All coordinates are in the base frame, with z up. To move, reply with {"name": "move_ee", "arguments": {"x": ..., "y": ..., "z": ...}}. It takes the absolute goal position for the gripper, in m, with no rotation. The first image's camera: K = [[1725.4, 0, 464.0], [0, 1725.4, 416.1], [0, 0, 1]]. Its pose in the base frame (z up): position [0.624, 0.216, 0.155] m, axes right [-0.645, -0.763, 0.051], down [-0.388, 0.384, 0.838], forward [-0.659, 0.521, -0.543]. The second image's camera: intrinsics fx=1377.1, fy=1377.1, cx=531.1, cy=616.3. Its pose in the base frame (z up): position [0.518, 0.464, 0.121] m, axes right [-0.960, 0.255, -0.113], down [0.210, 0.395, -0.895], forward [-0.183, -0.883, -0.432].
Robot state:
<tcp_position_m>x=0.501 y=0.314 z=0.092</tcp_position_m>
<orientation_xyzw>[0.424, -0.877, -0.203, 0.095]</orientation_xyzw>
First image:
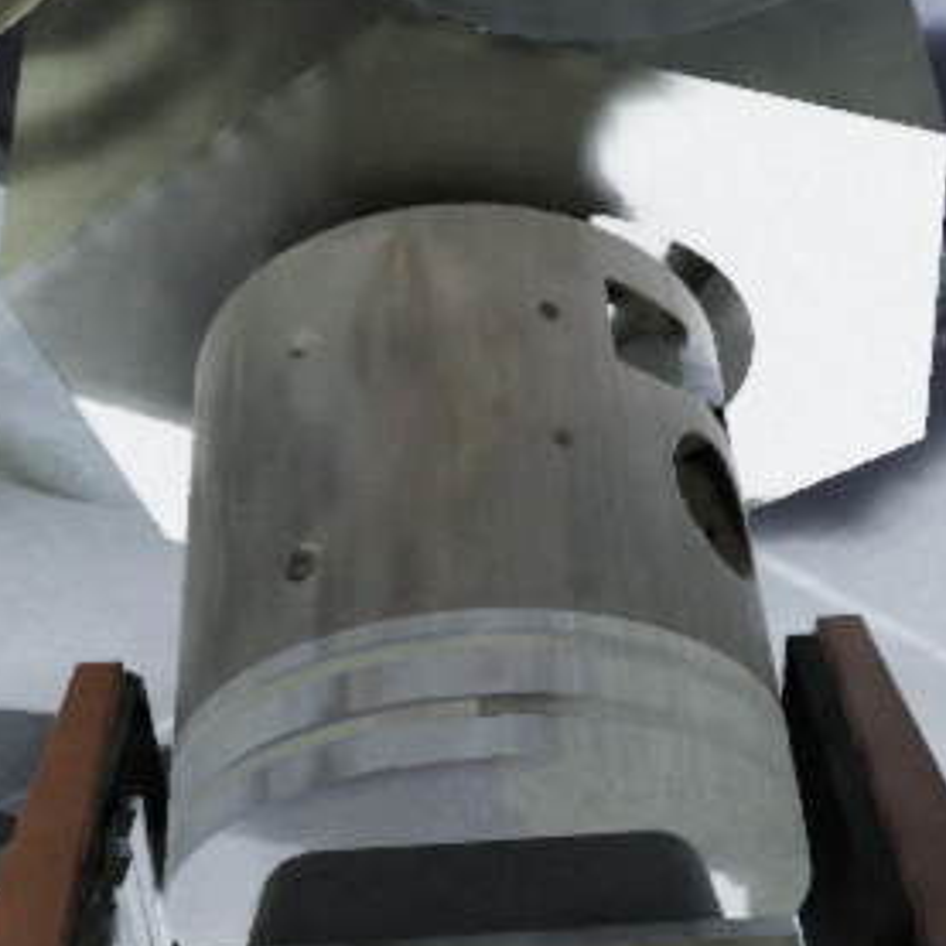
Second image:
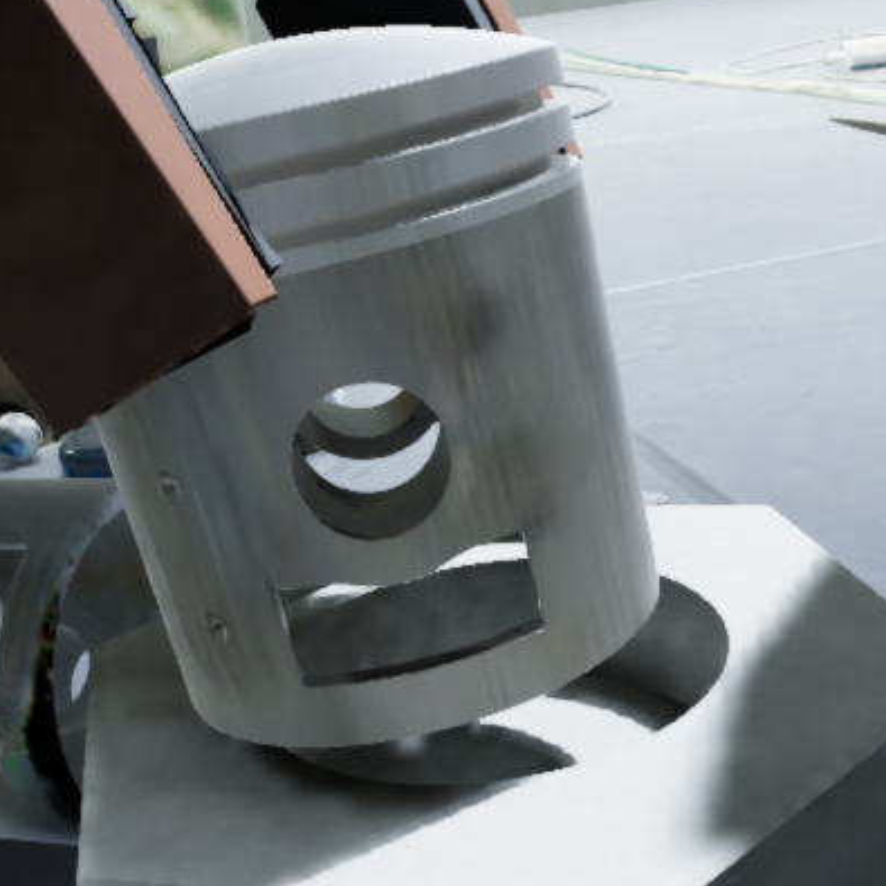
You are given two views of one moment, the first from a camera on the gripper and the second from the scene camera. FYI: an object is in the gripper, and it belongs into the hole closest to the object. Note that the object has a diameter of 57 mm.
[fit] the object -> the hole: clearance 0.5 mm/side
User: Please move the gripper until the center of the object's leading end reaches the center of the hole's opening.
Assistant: {"name": "move_ee", "arguments": {"x": 0.493, "y": 0.313, "z": 0.086}}
